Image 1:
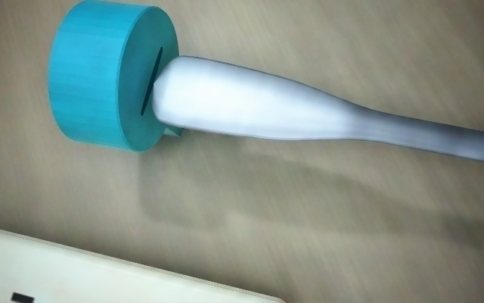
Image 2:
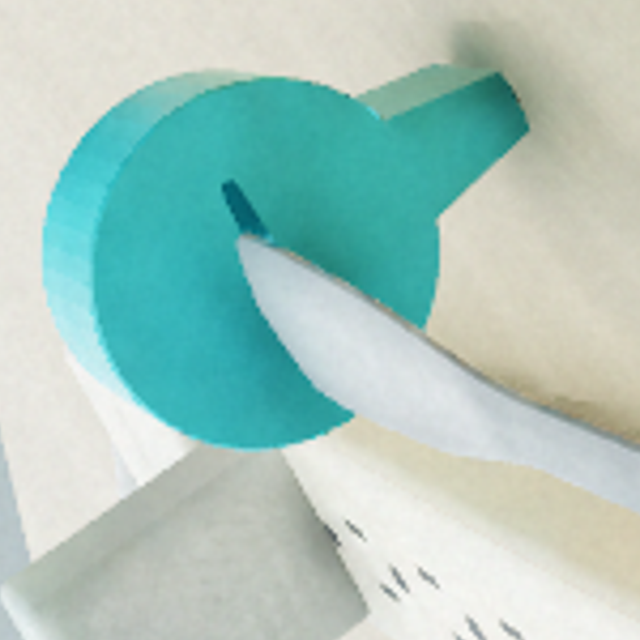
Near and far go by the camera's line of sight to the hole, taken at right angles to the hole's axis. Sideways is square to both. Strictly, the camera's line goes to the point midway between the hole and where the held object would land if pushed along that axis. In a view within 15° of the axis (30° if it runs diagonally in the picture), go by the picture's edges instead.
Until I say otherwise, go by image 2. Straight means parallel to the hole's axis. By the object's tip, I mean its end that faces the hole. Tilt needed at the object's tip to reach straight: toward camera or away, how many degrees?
Away, 4°
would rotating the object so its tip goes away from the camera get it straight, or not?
yes
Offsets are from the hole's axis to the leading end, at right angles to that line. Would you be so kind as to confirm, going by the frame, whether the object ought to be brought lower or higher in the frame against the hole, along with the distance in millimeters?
Higher, 4.6 mm
